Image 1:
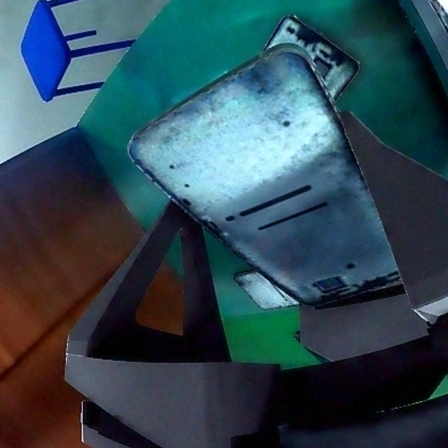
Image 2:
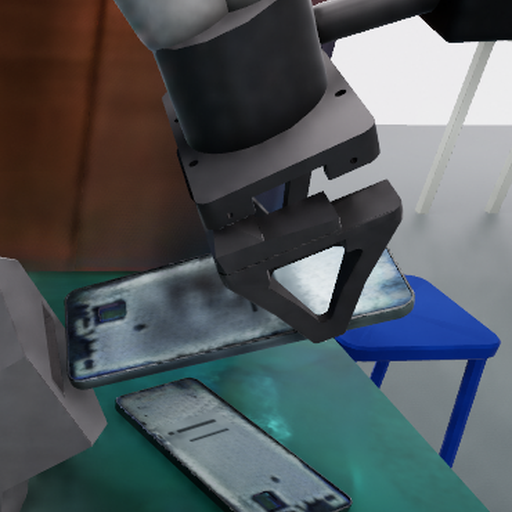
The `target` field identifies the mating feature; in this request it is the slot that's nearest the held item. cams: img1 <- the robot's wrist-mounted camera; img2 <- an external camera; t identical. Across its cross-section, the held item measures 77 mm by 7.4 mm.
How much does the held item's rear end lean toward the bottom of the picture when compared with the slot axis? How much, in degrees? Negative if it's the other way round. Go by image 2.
+16
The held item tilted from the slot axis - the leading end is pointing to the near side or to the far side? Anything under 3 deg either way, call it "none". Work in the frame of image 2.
none
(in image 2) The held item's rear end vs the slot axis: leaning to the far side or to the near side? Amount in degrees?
Far side, 1 deg
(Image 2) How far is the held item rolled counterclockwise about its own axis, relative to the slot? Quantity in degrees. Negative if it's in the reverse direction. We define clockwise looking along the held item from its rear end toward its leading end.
+9
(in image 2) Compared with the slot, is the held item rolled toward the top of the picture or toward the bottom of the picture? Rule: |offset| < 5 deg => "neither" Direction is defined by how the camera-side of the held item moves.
Down
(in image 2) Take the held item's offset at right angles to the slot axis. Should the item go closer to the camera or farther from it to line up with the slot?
Closer
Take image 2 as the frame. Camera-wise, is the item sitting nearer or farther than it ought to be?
farther
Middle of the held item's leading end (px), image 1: (358, 289)
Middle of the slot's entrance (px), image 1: (365, 293)
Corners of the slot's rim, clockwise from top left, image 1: (314, 294), (420, 270), (423, 288), (314, 310)
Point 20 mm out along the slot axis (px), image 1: (353, 291)
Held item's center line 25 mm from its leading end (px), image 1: (346, 276)
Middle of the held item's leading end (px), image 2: (67, 340)
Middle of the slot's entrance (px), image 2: (52, 346)
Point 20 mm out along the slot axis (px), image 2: (84, 327)
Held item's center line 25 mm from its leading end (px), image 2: (112, 328)
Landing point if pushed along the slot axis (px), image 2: (54, 347)
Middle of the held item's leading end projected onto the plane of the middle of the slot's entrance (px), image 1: (362, 290)
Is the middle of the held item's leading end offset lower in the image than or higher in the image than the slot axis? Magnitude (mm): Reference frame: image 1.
Higher, 1.4 mm
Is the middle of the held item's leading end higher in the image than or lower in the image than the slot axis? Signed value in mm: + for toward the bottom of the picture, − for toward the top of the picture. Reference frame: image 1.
-1.4
